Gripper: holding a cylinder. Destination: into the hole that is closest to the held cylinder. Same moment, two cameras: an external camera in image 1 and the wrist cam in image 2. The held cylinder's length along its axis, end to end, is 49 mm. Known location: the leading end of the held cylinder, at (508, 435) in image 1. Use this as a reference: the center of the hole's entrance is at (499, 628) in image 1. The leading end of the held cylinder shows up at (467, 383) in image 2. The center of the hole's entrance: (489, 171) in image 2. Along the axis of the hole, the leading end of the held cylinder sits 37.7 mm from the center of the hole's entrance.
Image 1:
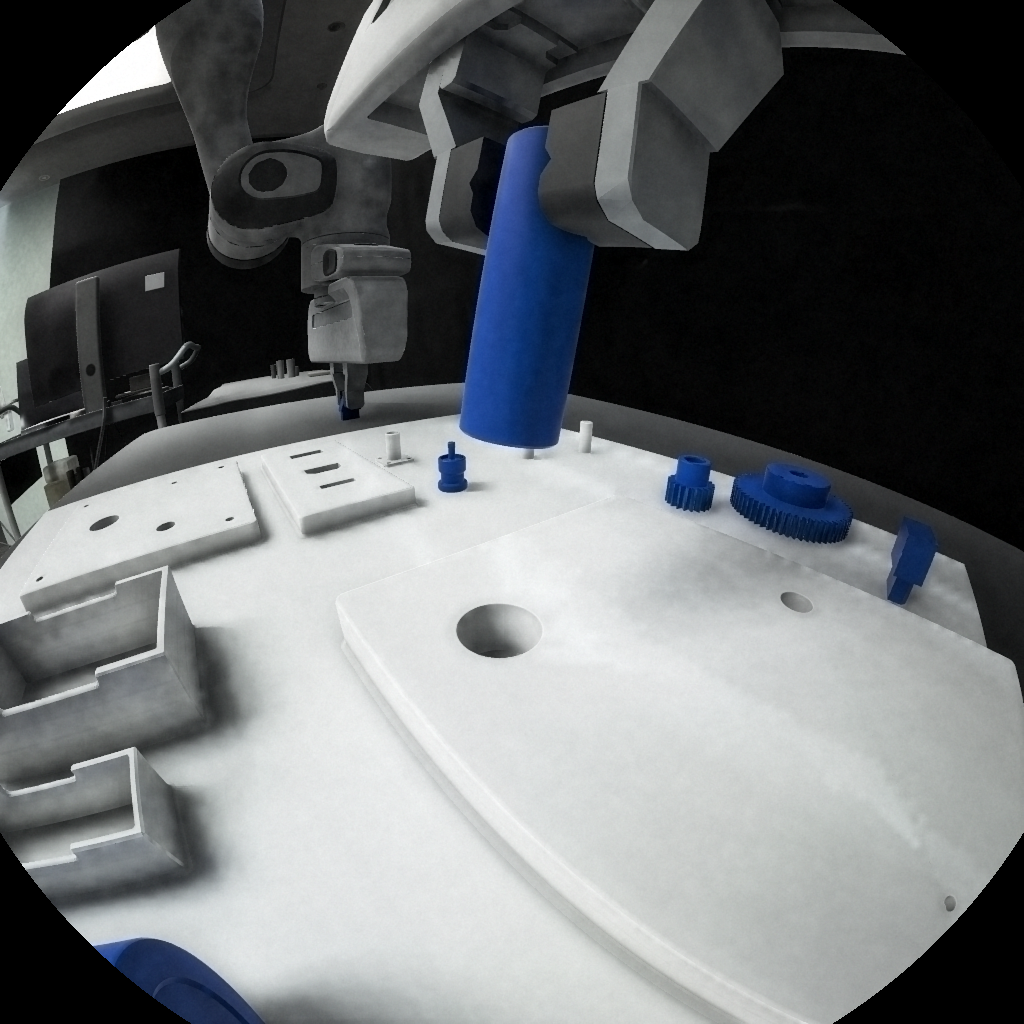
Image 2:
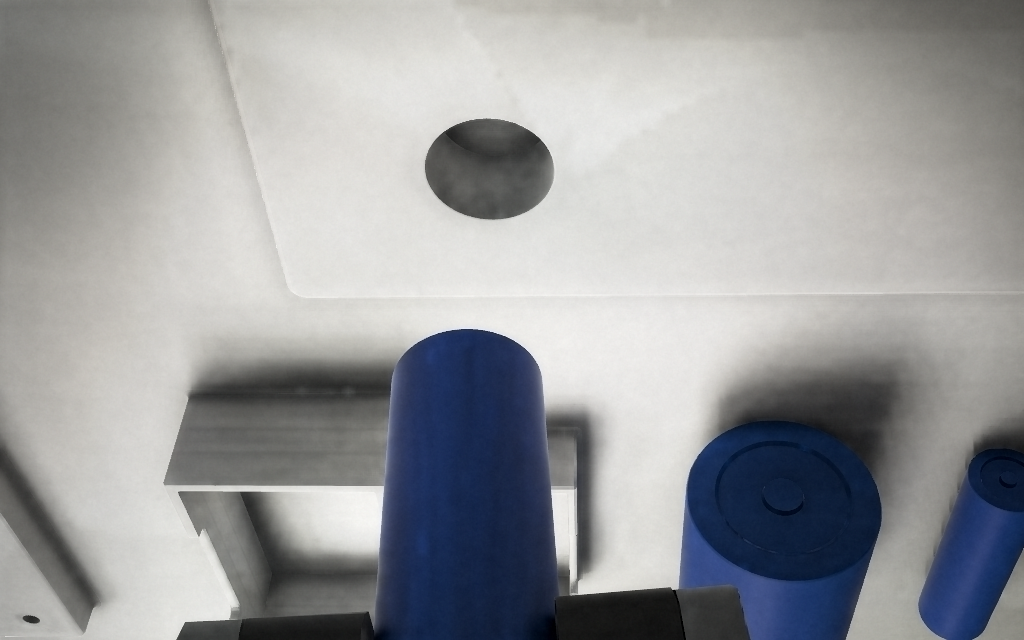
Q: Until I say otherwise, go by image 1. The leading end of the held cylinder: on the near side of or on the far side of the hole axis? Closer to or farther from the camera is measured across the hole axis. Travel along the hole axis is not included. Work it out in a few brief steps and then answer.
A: Image 1: leading end at (508, 435), hole at (499, 628)
Image 2: leading end at (467, 383), hole at (489, 171)
Let g be the gap along the axis, d the offset away from image 1's camera, and s the offset to the right in image 1
s ≈ 1.3 mm
In image 1 it looks 30.0 mm out along the axis: 0.77 g + 0.64 d - 0.01 s = 30.0
In image 2 it looks 22.6 mm out along the axis: 0.64 g - 0.41 d - 0.65 s = 22.6
Solving: g = 37.7 mm, d = 1.6 mm
Answer: Far side
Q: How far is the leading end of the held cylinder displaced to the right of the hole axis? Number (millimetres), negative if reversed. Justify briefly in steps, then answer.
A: Leading end at (508, 435), hole at (499, 628)
Gap along the axis ≈ 37.7 mm
Pushed straight in, it lands at (506, 623)
Its miss has a component of 6.8 px right
Scale that way ≈ 5.04 px/mm
Offset = 6.8 / 5.04 = 1.3 mm
Answer: 1.3
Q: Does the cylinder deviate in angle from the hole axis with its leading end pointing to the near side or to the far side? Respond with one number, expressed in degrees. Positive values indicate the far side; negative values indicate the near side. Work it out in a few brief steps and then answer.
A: If it were straight, the cylinder would be seen about 77° from end-on
It's seen about 78° from end-on
Its back end leans 78 - 77 = 1° to the far side, so its leading end points to the near side
Answer: -1
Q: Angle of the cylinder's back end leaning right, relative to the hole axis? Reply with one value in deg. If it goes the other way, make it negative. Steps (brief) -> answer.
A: Leading end at (508, 435)
30 mm back along its center line: (539, 252)
If it were straight, that would be at (511, 248)
The difference has a component of 28.7 px right
At about 6.59 px/mm, that's 28.7 / 6.59 = 4.4 mm
Its back end leans asin(4.4 / 30) = 8° that way, so its leading end points left
Answer: 8
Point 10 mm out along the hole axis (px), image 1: (499, 586)
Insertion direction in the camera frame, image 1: [-0.02, 0.92, 0.40]
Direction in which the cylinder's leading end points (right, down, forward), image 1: [-0.16, 0.91, 0.38]
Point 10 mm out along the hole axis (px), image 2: (485, 222)
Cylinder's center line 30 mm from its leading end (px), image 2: (468, 620)
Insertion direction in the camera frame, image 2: [0.04, -0.73, 0.68]
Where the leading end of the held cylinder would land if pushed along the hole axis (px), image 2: (486, 159)
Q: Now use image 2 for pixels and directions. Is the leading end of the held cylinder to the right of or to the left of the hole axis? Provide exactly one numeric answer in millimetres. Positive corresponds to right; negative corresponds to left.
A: -0.6
